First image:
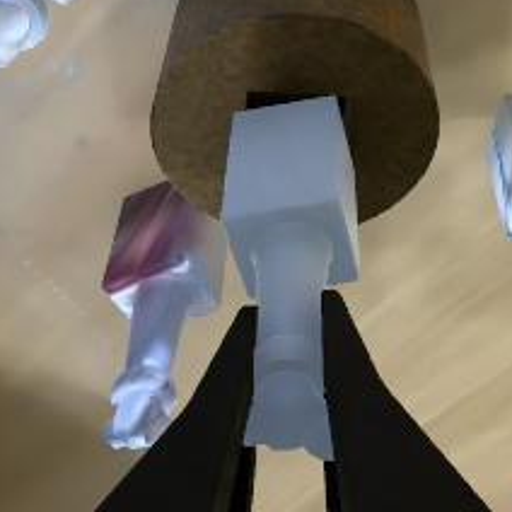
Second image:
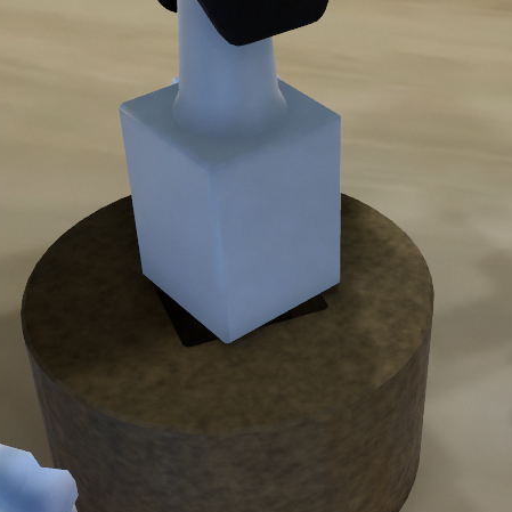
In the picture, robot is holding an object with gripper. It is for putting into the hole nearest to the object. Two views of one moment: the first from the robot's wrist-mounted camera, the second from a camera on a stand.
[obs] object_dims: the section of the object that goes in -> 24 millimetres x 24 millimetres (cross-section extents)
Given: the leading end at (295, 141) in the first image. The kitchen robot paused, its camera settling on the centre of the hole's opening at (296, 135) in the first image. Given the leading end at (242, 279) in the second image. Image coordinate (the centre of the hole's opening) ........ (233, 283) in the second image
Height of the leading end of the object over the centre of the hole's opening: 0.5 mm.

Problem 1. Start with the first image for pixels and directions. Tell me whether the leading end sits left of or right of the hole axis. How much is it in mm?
Left, 0.2 mm
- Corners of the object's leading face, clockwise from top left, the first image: (232, 110), (335, 92), (354, 170), (257, 187)

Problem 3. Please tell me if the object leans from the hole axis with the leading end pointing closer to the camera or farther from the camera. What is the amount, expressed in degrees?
Farther, 1°
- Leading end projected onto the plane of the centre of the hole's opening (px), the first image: (295, 140)

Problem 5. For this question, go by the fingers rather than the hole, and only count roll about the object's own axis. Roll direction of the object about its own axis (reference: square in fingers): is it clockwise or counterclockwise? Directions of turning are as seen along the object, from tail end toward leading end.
Counterclockwise
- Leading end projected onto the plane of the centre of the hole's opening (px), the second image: (242, 281)

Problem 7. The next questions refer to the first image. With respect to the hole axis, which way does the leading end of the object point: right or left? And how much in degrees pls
0°

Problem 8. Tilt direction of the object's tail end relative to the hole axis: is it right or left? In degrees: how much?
0°
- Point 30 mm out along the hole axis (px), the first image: (294, 234)

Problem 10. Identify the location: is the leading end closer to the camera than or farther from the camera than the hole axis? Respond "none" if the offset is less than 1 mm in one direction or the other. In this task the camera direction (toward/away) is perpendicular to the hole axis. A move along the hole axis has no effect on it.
Farther
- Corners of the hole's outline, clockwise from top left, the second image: (140, 259), (275, 227), (330, 308), (184, 348)

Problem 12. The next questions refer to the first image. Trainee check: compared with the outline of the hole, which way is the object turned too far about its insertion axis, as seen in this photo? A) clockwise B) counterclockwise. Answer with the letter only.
B

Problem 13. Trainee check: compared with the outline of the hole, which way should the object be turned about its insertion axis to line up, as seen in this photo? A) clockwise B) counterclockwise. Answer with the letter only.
A
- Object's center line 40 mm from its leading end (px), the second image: (227, 66)

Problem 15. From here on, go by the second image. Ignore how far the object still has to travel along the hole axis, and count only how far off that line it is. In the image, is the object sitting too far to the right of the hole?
Yes
